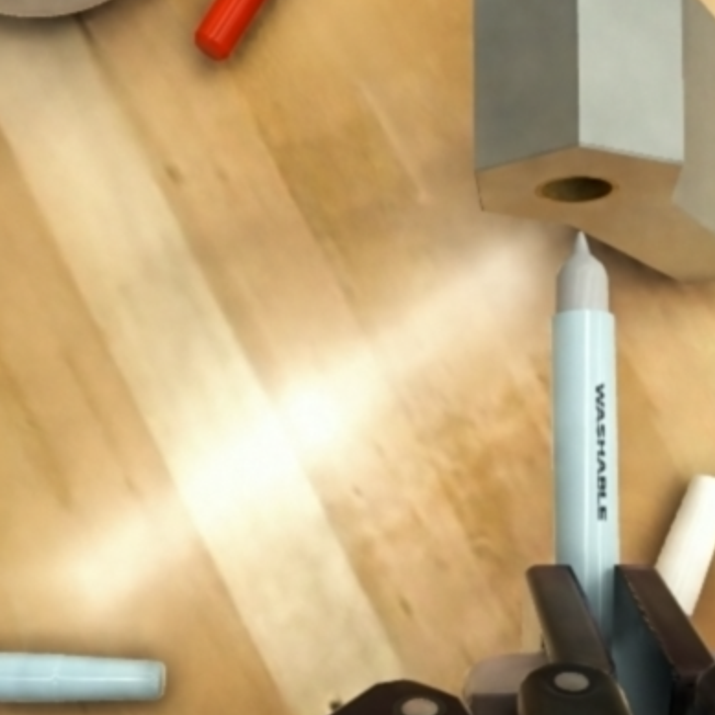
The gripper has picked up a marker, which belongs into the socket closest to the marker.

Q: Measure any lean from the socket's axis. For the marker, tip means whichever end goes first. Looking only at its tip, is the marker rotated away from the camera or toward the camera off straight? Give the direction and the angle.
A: Away from the camera, 2°

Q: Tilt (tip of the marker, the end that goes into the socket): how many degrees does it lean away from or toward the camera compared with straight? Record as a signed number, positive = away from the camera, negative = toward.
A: 2°

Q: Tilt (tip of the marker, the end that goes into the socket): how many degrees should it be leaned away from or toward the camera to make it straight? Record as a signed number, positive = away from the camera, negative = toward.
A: -2°

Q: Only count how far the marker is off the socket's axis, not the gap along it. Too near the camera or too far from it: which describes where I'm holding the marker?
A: Too near the camera.

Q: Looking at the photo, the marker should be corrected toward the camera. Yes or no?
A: No

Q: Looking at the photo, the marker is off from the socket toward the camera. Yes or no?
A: Yes
